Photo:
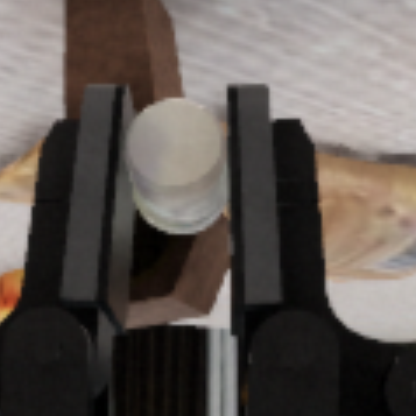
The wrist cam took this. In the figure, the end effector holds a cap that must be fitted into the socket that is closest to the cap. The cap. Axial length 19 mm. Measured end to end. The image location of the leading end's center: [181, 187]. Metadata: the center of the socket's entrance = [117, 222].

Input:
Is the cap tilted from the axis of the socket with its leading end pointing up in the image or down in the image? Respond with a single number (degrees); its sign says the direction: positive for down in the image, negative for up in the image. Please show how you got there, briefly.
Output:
Leading end at [181, 187]
10 mm back along its center line: [178, 164]
If it were straight, that would be at [163, 169]
The difference has a component of 4.0 px up in the image
At about 5.57 px/mm, that's 4.0 / 5.57 = 0.7 mm
Its tail end leans asin(0.7 / 10) = 4° that way, so its leading end points down in the image
Final answer: 4
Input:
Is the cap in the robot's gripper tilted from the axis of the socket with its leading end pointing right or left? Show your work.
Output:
Leading end at [181, 187]
10 mm back along its center line: [178, 164]
If it were straight, that would be at [163, 169]
The difference has a component of 14.4 px right
At about 5.7 px/mm, that's 14.4 / 5.7 = 2.5 mm
Its tail end leans asin(2.5 / 10) = 14° that way, so its leading end points left
Final answer: Left
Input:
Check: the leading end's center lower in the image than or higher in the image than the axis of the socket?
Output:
Higher
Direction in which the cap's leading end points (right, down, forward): [0.08, 0.52, 0.85]
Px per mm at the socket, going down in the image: 5.0
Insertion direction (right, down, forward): [0.33, 0.43, 0.84]
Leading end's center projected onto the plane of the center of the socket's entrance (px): [188, 194]
